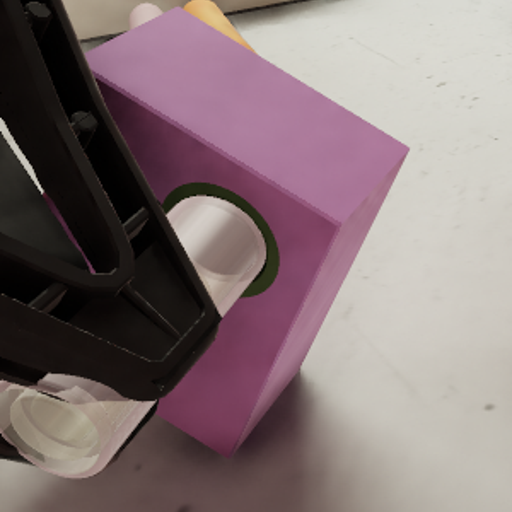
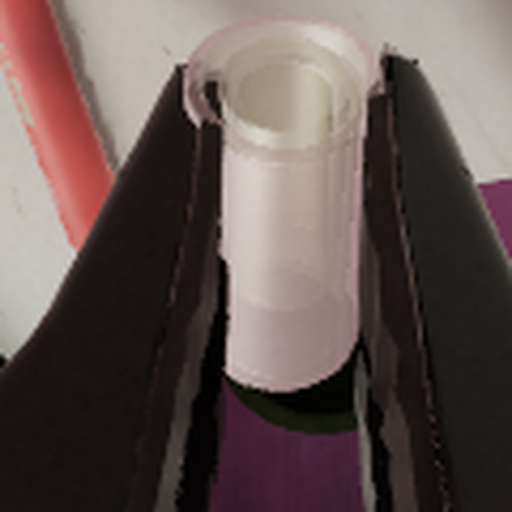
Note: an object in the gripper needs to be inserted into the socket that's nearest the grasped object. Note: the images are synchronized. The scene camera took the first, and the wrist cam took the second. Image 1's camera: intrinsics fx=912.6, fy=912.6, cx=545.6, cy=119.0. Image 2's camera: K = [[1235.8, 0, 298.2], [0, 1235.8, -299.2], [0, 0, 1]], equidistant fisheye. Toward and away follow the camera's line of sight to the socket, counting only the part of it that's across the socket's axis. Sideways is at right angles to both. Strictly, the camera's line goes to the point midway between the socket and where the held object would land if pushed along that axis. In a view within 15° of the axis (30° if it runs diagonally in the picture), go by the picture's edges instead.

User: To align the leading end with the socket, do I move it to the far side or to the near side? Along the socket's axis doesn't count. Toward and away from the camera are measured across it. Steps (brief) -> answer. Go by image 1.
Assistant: Image 1: leading end at [217, 239], socket at [218, 241]
Image 2: leading end at [278, 323], socket at [320, 341]
Let g be the gap along the axis, d the offset away from image 1's camera, and s the offset downward in image 1
s ≈ -0.4 mm
In image 1 it looks -0.1 mm out along the axis: 0.75 g + 0.66 d = -0.1
In image 2 it looks -4.2 mm across the axis (right is positive): 1.0 d + 0.01 s = -4.2
Solving: g = 3.6 mm, d = -4.2 mm
So: far side
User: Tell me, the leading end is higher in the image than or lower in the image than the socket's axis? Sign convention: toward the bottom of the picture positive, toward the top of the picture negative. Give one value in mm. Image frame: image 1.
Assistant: -0.4
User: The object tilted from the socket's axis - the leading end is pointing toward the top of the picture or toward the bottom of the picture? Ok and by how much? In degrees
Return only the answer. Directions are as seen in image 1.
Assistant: 5° up
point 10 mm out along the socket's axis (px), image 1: [177, 279]
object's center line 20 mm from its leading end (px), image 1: [136, 331]
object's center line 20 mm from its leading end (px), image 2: [281, 207]
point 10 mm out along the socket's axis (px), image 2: [326, 297]
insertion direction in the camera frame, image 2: [-0.04, 0.81, 0.59]
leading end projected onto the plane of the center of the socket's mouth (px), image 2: [277, 338]
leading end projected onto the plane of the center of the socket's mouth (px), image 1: [231, 226]
